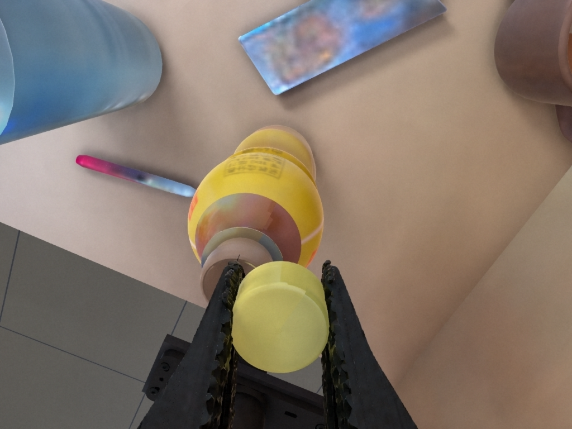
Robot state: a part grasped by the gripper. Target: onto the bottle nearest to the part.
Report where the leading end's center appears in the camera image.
(281, 303)
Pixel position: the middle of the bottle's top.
(234, 287)
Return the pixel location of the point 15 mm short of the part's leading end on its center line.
(279, 327)
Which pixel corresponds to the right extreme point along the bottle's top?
(269, 295)
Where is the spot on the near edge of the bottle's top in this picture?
(240, 257)
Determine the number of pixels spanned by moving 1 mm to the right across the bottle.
2.8
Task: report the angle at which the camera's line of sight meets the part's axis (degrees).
28°
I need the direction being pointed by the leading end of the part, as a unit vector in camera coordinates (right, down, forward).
[0.03, -0.24, 0.97]
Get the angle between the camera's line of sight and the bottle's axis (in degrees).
34°
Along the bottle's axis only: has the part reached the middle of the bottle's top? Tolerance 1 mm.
no
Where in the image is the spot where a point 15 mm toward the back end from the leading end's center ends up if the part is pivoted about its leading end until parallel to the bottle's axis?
(278, 333)
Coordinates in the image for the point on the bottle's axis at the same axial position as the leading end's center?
(231, 299)
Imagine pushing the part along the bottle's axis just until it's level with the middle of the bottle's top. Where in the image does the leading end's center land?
(282, 291)
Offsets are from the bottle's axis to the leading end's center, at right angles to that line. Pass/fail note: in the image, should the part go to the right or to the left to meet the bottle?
To the left
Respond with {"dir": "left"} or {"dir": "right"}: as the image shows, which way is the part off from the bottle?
{"dir": "right"}
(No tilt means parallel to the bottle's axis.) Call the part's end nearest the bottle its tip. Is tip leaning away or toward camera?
away
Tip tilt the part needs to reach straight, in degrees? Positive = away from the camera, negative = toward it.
-7°
